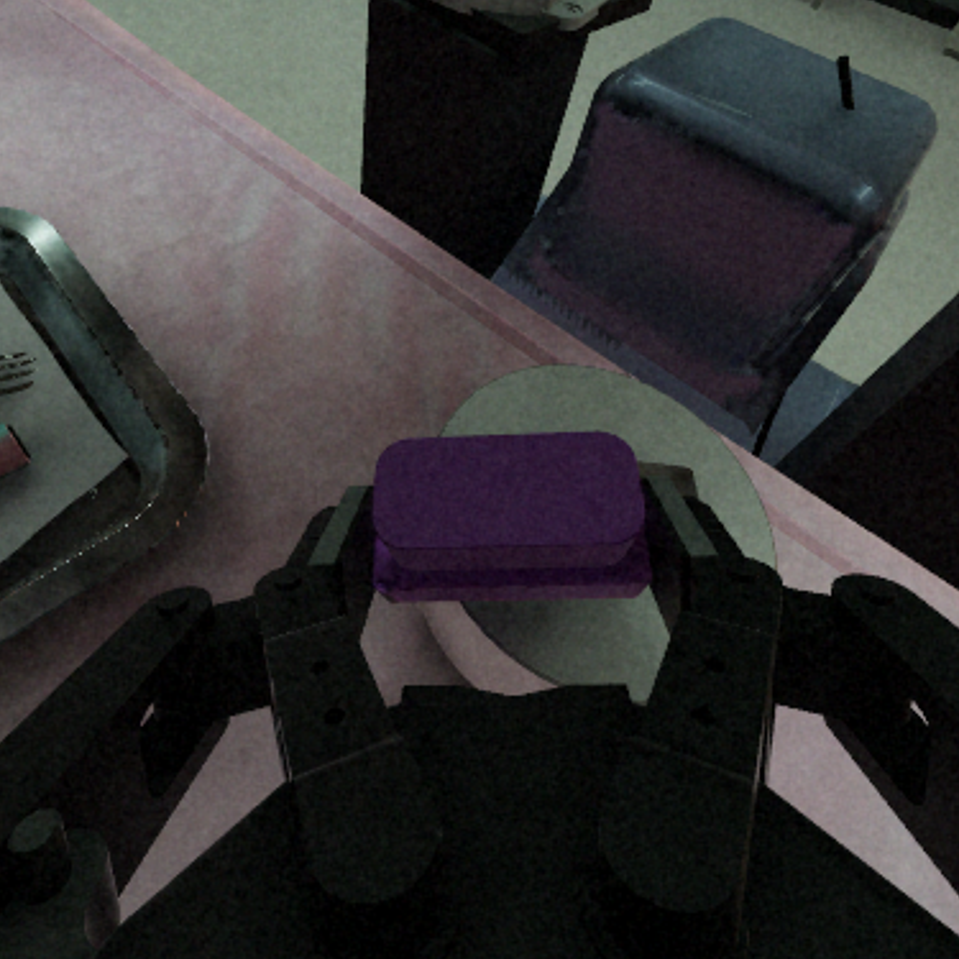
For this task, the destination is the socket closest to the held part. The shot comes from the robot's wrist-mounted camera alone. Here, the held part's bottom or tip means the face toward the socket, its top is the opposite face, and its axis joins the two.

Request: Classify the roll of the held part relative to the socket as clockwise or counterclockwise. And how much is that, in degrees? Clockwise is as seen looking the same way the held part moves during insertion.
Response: Counterclockwise, 3°

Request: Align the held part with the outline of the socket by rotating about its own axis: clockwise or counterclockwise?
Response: Clockwise

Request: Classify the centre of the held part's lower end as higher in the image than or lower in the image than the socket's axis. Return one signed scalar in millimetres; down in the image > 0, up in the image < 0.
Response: +19.9

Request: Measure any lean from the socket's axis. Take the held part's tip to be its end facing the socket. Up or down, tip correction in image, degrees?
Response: Down 9°

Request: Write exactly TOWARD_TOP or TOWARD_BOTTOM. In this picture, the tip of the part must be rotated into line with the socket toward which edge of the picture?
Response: TOWARD_BOTTOM

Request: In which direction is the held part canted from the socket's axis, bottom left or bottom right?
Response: Right
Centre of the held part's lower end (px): (507, 536)
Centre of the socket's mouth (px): (601, 502)
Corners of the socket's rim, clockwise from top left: (498, 444), (691, 467), (714, 566), (498, 542)
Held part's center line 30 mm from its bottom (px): (505, 500)
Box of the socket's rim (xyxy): [498, 444, 714, 566]
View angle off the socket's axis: 34°
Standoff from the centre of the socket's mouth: 16.3 mm
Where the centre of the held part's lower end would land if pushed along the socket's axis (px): (495, 560)
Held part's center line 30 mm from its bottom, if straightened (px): (536, 480)
